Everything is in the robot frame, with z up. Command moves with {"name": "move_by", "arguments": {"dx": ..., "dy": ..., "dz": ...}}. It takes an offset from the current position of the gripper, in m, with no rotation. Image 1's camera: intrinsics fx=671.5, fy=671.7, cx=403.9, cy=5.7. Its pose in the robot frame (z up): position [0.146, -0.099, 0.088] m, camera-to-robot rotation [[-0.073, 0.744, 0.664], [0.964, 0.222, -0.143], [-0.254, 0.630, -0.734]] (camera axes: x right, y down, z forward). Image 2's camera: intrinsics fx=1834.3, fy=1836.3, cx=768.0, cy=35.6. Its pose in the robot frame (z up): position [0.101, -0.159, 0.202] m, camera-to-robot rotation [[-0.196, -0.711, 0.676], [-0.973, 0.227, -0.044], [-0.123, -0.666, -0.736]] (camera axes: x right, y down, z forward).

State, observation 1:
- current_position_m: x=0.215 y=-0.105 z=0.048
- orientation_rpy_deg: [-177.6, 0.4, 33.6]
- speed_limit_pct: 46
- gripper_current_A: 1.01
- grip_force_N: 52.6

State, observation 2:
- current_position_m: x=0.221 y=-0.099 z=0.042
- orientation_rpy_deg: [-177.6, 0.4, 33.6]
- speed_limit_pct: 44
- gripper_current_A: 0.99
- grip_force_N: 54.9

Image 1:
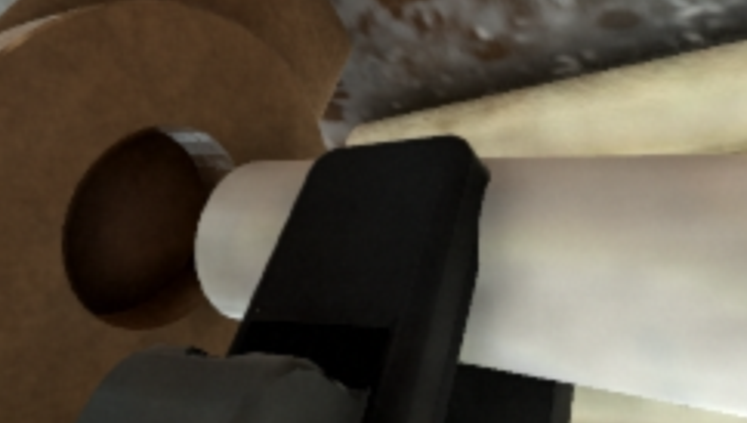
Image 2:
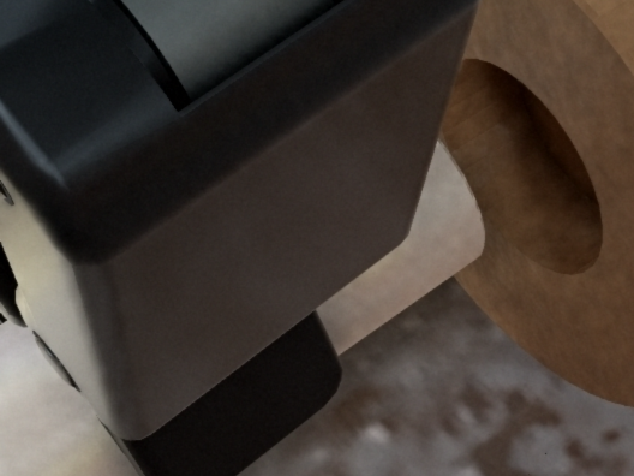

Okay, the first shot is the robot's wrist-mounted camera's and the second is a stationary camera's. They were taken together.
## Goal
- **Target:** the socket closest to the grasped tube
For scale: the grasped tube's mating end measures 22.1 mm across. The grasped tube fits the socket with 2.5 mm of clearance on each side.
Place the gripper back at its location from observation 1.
{"name": "move_by", "arguments": {"dx": -0.006, "dy": -0.006, "dz": 0.006}}
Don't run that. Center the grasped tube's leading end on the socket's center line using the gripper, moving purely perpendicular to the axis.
{"name": "move_by", "arguments": {"dx": -0.009, "dy": -0.008, "dz": 0.006}}
